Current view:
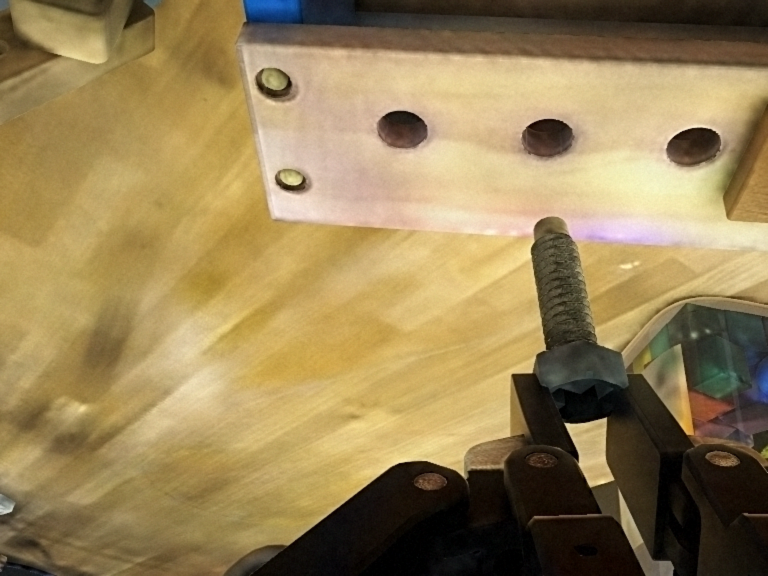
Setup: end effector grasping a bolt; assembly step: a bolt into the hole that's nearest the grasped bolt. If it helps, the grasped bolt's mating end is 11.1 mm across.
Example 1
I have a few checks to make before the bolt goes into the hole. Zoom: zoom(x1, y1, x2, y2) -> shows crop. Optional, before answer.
zoom(380, 10, 740, 370)
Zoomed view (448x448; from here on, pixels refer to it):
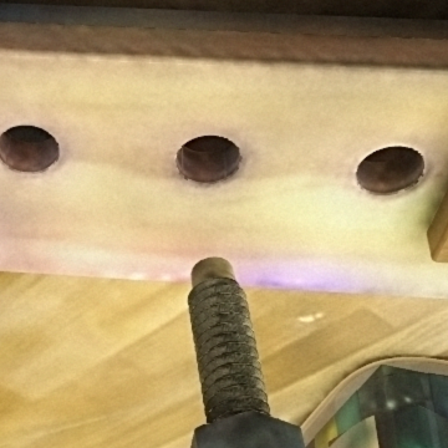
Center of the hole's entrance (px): [208, 160]
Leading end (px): [211, 269]
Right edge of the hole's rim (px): [240, 158]
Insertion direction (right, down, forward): [0.10, -0.80, 0.59]
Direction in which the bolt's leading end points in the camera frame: [0.01, -0.78, 0.63]
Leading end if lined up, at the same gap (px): [212, 276]
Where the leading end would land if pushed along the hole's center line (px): [207, 153]

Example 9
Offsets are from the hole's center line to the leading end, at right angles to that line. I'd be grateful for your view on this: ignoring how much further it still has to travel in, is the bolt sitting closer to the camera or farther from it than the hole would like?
closer

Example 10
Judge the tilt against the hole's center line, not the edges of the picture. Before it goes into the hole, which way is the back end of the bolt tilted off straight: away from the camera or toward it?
The back end is tilted 1.9° toward the camera.

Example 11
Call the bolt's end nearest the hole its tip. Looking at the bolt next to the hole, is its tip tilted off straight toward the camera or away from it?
Its tip is tilted off away from the camera.

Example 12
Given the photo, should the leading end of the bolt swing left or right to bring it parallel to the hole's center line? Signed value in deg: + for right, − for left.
5.8
